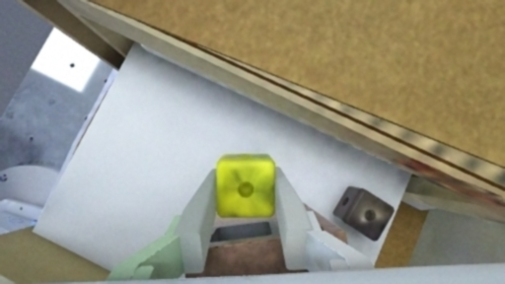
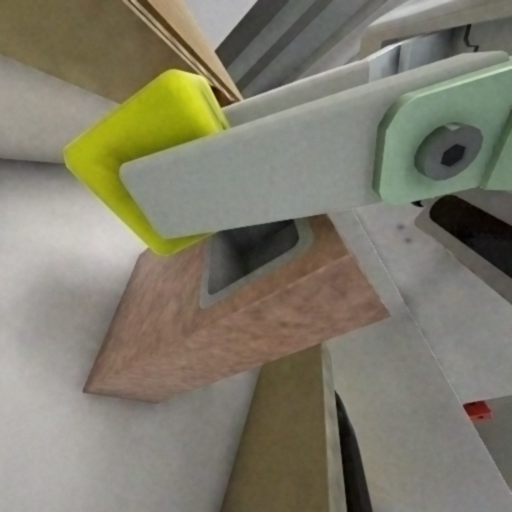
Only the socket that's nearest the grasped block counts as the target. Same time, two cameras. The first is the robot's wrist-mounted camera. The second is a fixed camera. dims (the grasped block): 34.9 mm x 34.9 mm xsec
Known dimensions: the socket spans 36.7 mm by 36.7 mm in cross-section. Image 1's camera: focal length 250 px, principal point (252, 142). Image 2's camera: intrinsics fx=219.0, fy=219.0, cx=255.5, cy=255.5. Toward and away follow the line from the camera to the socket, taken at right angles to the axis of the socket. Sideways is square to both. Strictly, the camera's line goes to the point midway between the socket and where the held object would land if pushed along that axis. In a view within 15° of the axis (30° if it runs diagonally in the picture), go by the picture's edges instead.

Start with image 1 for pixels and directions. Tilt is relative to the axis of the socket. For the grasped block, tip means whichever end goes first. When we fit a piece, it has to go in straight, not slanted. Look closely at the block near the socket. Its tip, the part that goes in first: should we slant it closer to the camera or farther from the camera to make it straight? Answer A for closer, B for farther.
A
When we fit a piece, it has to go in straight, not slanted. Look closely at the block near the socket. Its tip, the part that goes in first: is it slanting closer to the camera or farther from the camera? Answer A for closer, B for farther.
B
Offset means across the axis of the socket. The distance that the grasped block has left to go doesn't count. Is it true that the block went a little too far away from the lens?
Yes
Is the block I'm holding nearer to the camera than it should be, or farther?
It's farther than it should be.
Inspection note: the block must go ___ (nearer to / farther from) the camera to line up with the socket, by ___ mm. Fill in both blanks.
Nearer to, 3.9 mm
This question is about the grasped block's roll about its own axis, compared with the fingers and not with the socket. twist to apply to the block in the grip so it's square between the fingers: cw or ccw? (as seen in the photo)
cw
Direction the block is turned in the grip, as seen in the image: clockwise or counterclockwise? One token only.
counterclockwise
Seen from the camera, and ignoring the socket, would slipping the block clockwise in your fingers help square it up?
Yes
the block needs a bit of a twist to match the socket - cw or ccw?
cw
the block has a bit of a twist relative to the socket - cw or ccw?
ccw
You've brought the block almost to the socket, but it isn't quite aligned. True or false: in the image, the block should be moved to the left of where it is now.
True
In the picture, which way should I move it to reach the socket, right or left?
left
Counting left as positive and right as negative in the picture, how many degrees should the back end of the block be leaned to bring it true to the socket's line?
6°
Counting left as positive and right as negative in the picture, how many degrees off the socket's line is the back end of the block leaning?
-6°
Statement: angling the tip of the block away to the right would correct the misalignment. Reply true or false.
true
